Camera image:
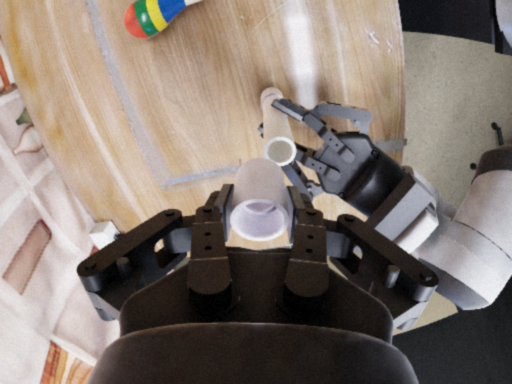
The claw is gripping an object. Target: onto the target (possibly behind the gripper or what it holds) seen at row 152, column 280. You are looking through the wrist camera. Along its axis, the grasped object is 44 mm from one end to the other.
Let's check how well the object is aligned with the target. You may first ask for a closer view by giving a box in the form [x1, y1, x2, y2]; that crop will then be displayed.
[200, 110, 320, 230]
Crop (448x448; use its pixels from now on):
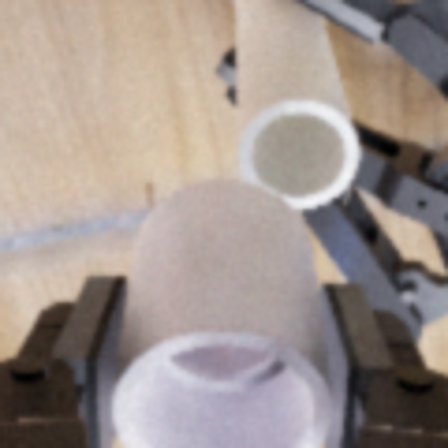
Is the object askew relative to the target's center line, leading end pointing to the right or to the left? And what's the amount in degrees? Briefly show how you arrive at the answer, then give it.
Leading end at [224, 256]
30 mm back along its center line: [222, 358]
If it were straight, that would be at [221, 356]
The difference has a component of 1.1 px to the right
At about 6.13 px/mm, that's 1.1 / 6.13 = 0.2 mm
Its rear end leans asin(0.2 / 30) = 0° that way
Answer: 0°
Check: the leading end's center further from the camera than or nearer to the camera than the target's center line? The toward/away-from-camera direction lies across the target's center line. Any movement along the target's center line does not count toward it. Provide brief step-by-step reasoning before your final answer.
Leading end at [224, 256], target at [298, 156]
Gap along the axis ≈ 33.3 mm
Pushed straight on, it lands at [226, 174]
Its miss has a component of 14.1 px further from the camera
Scale that way ≈ 4.03 px/mm
Offset = 14.1 / 4.03 = 3.5 mm
Answer: further
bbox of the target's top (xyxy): [238, 101, 358, 209]
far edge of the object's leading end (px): [229, 326]
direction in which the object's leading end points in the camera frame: [0.02, -0.60, 0.80]
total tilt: 1°
